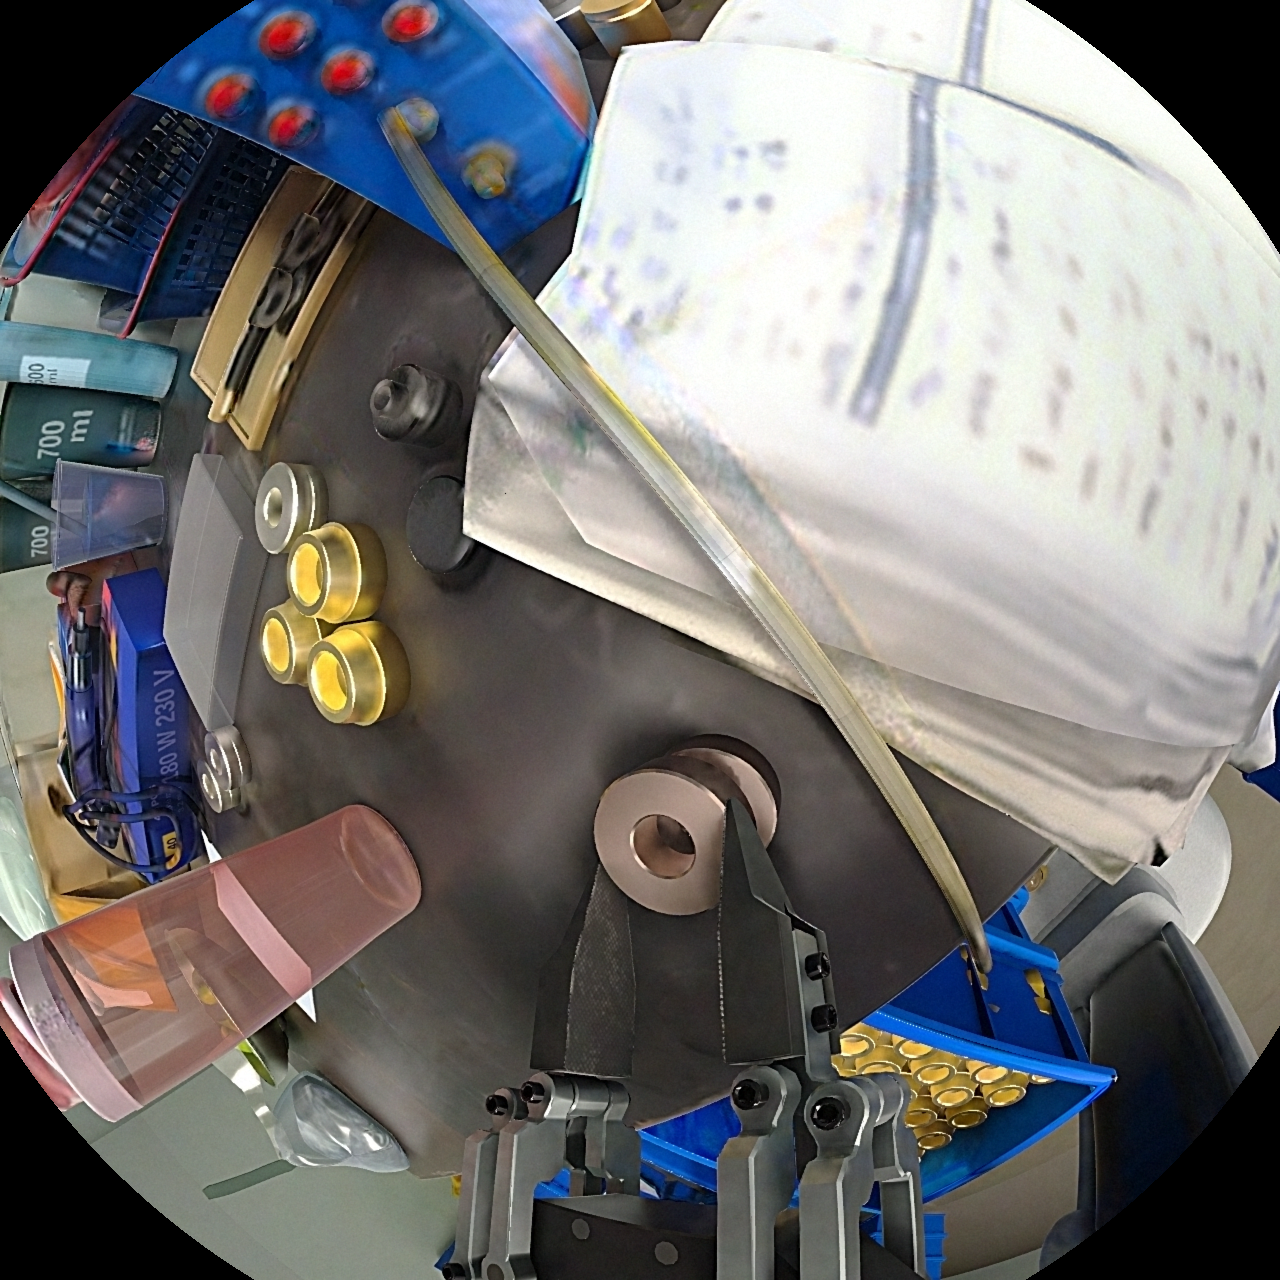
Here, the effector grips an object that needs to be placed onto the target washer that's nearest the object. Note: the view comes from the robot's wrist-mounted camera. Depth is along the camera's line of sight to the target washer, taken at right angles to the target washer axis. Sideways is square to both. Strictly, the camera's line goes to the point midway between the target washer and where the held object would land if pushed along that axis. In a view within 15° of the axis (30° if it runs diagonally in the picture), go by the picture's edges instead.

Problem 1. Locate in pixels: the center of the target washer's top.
(705, 814)

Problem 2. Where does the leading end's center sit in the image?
(684, 826)

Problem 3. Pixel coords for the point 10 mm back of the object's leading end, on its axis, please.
(668, 841)

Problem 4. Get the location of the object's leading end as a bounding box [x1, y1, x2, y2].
[618, 754, 757, 892]

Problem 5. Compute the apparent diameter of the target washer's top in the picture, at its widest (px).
141 px

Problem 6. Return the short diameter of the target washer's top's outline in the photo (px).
121 px

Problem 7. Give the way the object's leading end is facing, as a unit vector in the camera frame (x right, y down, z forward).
[0.47, -0.06, 0.88]

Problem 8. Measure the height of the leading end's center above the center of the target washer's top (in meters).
0.0104 m

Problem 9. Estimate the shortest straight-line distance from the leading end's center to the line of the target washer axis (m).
0.0032 m
